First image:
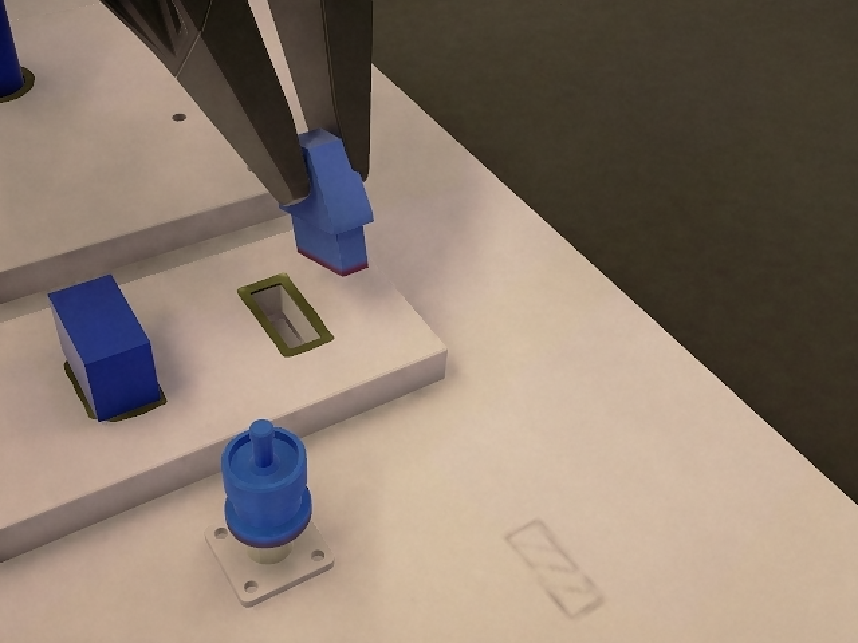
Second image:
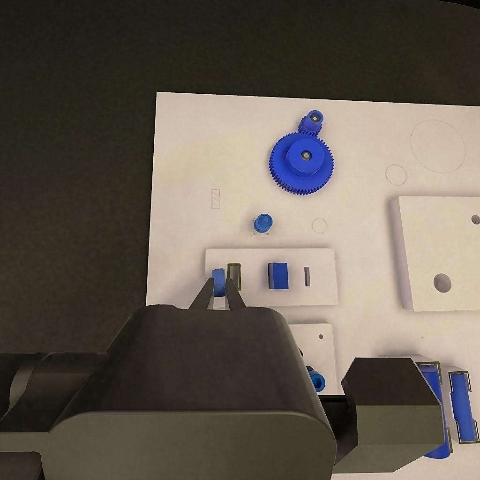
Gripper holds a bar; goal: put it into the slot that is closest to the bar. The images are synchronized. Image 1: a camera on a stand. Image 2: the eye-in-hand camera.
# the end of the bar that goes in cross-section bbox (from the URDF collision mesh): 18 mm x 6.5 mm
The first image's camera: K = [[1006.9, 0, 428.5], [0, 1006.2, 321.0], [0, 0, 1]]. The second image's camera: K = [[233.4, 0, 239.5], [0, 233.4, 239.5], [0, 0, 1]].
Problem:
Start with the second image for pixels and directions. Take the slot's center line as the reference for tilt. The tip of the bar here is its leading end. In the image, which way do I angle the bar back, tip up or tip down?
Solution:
Tip down
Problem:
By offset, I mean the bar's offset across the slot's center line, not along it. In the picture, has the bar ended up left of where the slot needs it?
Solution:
Yes
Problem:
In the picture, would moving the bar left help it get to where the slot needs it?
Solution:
No
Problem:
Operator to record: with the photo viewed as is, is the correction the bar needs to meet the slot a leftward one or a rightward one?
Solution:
Rightward
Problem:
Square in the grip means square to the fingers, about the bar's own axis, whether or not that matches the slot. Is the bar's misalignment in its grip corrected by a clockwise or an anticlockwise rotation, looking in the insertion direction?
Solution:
Clockwise
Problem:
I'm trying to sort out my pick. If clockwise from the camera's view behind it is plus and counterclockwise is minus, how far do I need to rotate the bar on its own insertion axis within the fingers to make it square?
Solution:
8°
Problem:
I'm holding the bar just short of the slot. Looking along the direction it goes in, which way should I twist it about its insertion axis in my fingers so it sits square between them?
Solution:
Clockwise
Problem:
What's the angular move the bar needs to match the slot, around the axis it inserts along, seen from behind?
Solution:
6 degrees clockwise
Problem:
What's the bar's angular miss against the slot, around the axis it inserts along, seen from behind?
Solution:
6 degrees counterclockwise
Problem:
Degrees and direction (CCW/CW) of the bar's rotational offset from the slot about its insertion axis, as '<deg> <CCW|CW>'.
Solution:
6 CCW
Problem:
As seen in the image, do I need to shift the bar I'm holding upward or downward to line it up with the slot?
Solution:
upward
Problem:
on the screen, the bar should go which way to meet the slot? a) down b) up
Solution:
b
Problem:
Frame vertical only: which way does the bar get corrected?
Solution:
Toward the top
